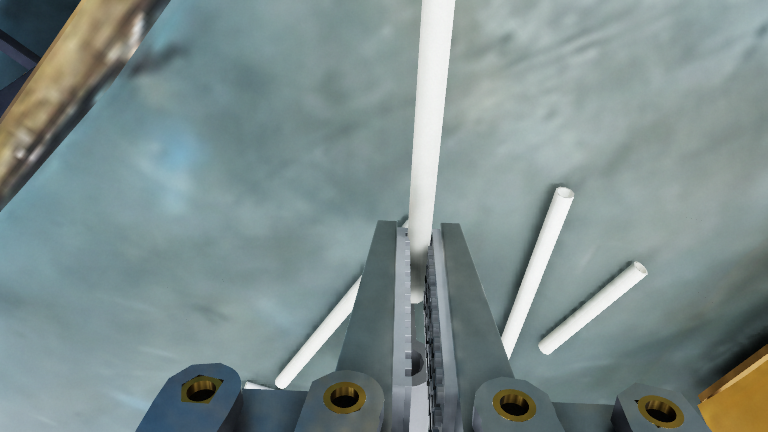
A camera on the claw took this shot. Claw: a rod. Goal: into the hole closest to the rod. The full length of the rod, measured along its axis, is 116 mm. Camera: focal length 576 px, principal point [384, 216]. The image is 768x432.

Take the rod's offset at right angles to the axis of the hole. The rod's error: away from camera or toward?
Toward the camera.

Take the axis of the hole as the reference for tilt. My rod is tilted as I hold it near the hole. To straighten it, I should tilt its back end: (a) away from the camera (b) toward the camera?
a
